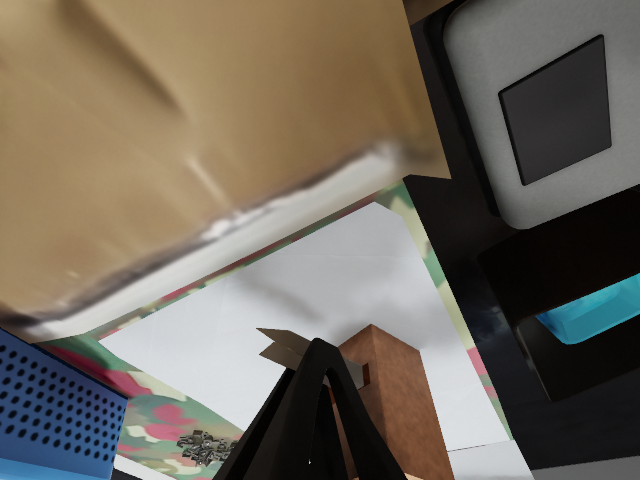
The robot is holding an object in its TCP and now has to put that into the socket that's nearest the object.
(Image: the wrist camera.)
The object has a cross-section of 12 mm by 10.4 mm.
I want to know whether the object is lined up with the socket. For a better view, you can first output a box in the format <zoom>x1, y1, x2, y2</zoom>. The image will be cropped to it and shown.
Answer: <zoom>270, 320, 400, 450</zoom>
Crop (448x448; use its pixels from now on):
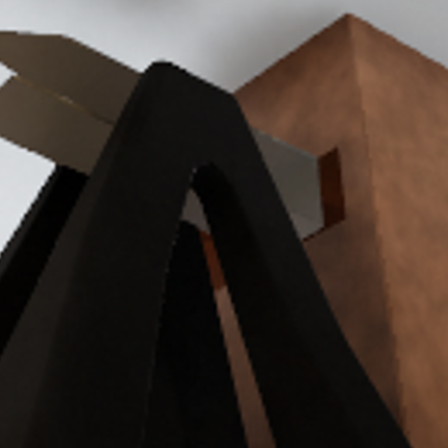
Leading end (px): x=292, y=208
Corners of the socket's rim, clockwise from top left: x=281, y=180, x=338, y=145, x=346, y=218, x=286, y=252
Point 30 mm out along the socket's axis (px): x=157, y=124
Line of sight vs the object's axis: 52 deg
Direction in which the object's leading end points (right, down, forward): [0.79, 0.51, 0.35]
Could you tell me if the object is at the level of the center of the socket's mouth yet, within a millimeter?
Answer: No
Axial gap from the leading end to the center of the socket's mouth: 6.7 mm
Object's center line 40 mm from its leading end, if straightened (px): x=66, y=103
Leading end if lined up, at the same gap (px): x=279, y=182
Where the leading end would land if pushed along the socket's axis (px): x=326, y=224
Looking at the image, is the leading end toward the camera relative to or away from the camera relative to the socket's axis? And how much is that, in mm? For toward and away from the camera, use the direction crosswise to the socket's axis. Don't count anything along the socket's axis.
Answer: Toward, 5.0 mm
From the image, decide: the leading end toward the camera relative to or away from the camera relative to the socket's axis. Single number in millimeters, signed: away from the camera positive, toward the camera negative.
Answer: -5.0
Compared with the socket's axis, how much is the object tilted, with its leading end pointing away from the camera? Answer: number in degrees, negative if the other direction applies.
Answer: 0
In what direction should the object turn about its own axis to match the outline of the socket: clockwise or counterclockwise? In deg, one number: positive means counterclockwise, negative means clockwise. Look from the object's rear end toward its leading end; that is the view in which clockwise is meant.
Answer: 0
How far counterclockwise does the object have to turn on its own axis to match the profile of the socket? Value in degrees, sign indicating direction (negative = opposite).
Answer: 0
